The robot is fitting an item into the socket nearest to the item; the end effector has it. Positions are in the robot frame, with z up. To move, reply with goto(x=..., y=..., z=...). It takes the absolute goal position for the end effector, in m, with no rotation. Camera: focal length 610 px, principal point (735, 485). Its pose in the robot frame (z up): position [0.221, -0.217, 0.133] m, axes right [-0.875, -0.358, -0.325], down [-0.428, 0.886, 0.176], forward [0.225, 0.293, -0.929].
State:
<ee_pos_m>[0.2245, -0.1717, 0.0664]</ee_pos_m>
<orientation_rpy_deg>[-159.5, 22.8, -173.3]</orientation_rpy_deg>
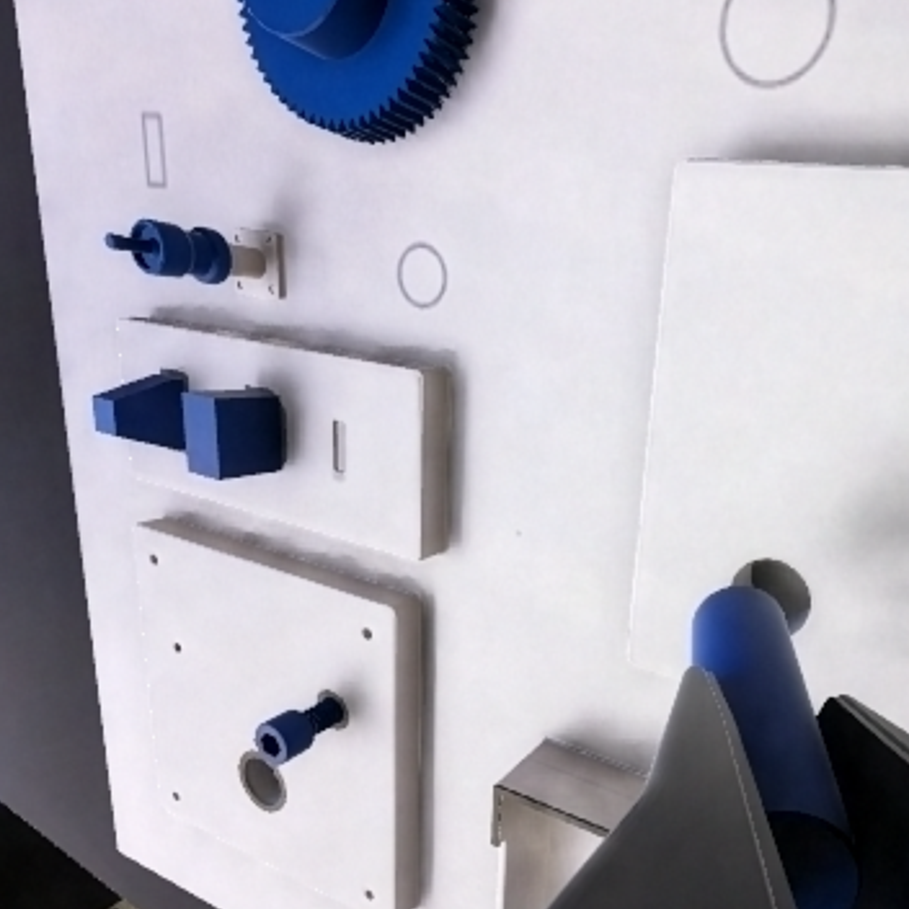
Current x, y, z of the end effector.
[0.2245, -0.1717, 0.0664]
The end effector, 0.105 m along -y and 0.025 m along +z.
goto(x=0.2245, y=-0.2767, z=0.0914)
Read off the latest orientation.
[-159.5, 22.8, -173.3]
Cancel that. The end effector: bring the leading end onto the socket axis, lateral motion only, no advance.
goto(x=0.2241, y=-0.1683, z=0.0664)
